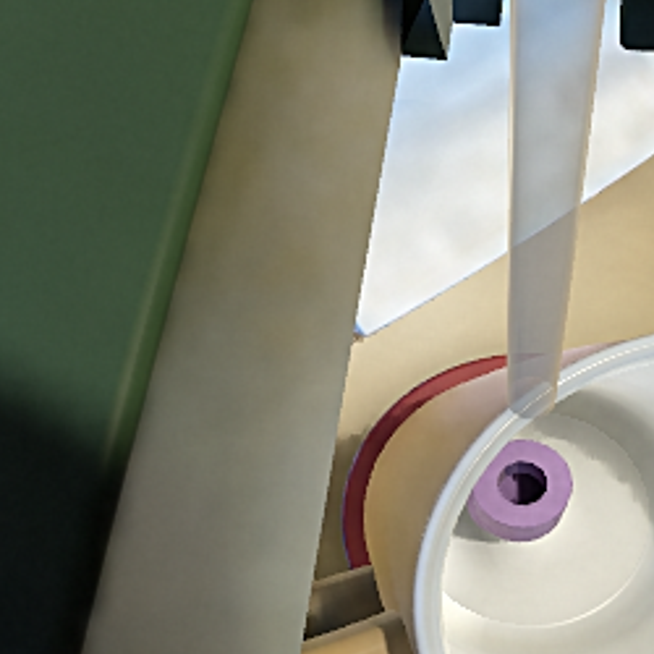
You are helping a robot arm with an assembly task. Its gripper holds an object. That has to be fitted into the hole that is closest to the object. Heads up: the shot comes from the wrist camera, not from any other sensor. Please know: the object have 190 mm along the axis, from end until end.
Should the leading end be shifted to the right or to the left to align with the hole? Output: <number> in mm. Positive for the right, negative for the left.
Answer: -0.1
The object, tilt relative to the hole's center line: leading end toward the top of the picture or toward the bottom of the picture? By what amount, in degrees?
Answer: down, 4°
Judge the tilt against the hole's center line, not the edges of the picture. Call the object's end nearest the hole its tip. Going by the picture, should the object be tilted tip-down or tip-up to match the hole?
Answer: tip-up
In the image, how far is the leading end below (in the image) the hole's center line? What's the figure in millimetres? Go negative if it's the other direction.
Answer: -3.7
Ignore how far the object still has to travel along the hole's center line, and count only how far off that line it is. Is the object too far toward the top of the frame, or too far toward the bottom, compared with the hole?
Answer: Too far toward the top
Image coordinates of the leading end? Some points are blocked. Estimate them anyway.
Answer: [531, 398]
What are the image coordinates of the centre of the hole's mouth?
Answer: [522, 483]
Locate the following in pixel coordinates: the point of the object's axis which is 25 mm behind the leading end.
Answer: [534, 352]
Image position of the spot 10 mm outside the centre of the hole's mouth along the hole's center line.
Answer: [523, 477]
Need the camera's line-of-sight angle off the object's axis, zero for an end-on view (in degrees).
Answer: 15°
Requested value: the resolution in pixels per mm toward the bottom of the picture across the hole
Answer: 4.5
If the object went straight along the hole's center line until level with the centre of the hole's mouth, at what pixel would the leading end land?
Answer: [523, 466]
